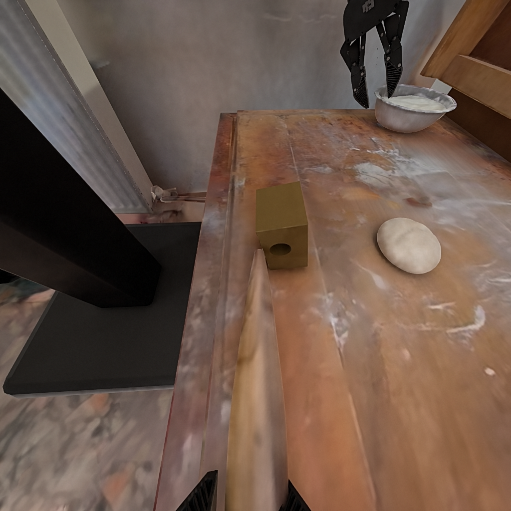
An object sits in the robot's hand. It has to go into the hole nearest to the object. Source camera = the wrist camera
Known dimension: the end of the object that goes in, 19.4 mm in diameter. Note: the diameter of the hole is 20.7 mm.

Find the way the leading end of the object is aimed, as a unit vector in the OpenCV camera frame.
[0.02, -0.84, 0.54]
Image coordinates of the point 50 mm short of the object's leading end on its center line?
[258, 302]
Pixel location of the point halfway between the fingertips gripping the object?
[256, 493]
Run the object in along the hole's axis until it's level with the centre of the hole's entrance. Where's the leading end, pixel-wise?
[259, 249]
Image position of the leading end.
[259, 250]
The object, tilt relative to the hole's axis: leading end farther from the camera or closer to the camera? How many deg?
0°
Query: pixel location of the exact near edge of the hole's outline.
[280, 243]
